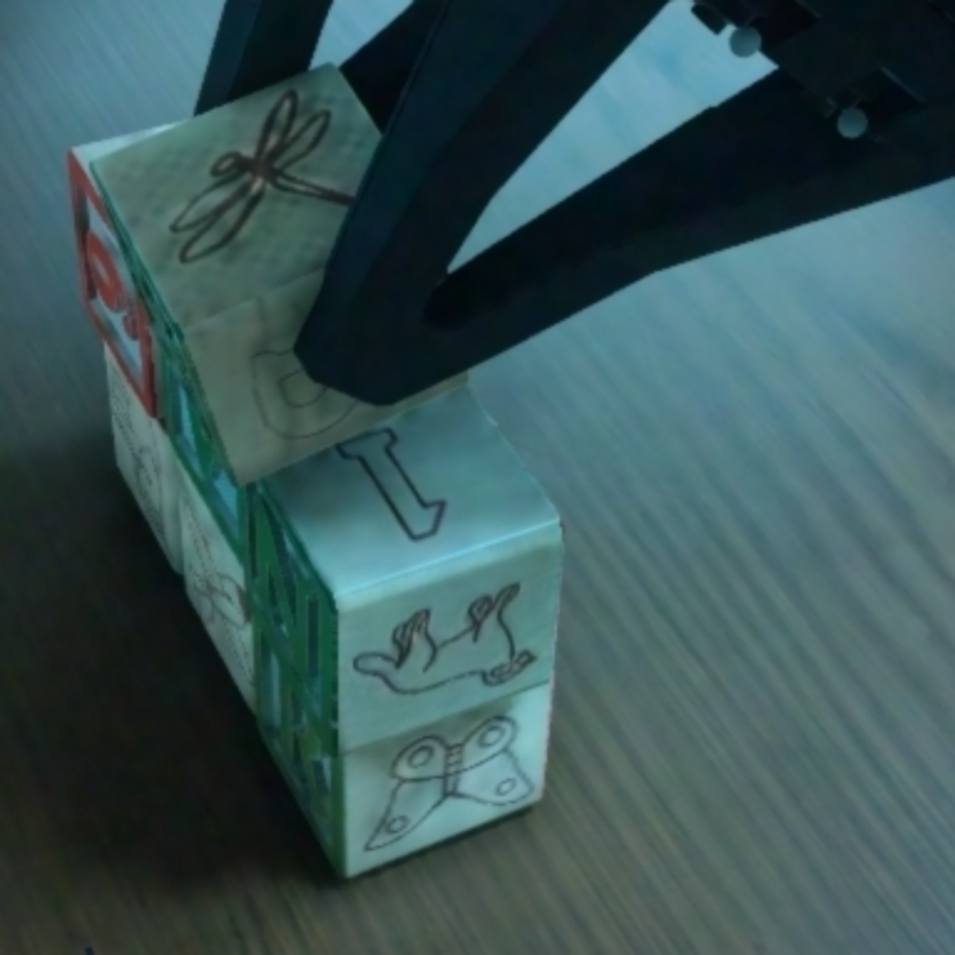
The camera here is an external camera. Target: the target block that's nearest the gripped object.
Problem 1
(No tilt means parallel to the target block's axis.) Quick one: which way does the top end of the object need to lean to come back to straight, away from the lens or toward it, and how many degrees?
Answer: Away from the lens, 10°
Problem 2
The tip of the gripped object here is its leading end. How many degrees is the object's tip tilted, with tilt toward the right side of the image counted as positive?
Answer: 10°
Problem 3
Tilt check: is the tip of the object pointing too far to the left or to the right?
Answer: right
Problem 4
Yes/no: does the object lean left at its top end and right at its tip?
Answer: yes
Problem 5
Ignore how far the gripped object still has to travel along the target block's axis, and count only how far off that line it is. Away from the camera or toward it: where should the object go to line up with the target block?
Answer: Toward it
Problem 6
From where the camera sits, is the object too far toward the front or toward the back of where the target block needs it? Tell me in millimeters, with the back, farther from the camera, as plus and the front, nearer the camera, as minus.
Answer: +10.7 mm
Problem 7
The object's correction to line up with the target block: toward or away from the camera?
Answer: Toward
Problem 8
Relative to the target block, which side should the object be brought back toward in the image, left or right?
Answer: Right
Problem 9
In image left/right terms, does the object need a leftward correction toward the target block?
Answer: No
